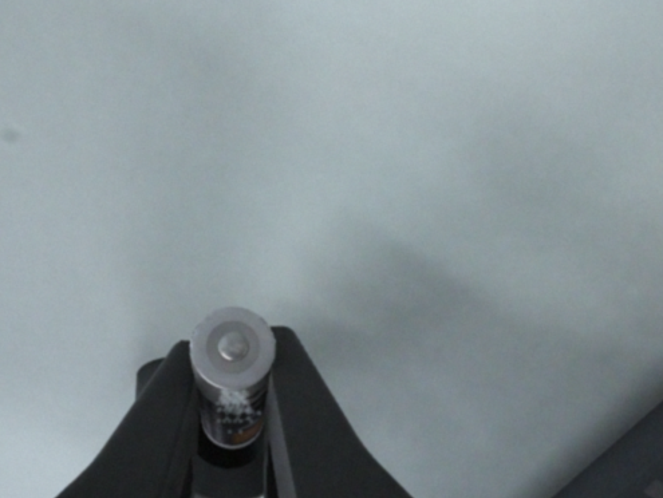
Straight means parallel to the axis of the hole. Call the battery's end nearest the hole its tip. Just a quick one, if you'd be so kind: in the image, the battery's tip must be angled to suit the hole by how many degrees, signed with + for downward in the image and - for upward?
+5°

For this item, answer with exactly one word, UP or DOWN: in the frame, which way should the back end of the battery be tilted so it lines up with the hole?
UP

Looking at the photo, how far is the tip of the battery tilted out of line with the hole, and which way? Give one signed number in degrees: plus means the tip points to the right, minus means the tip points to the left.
11°

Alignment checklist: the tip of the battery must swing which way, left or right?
left
